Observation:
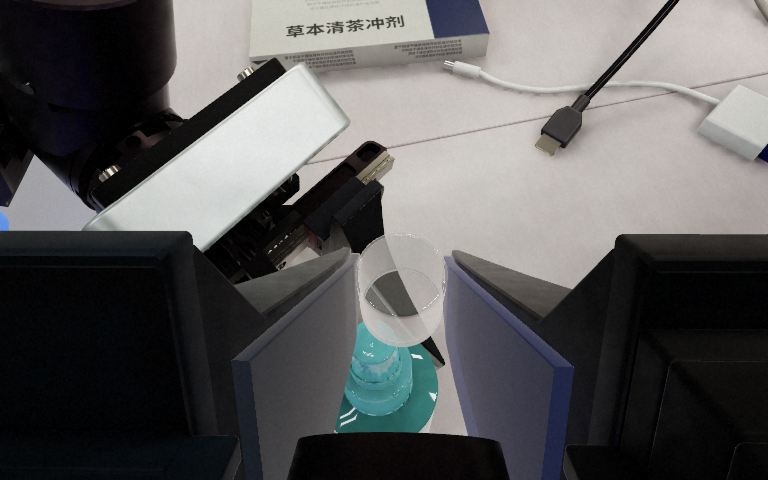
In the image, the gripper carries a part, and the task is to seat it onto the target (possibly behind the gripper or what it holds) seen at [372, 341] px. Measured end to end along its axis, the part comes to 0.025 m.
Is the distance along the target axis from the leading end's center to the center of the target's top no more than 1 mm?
no
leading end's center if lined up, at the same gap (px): (366, 302)
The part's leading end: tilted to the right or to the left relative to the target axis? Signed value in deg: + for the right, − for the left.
+1
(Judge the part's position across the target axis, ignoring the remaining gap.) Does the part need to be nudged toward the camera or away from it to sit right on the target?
Away from it
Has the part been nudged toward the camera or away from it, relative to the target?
Toward it
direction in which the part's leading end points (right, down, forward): [0.03, 0.40, 0.91]
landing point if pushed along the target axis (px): (402, 344)
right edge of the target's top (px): (396, 338)
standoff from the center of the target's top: 28.8 mm
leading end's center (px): (401, 306)
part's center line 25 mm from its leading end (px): (401, 272)
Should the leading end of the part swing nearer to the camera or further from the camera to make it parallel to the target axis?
nearer
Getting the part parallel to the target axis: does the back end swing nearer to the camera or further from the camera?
further
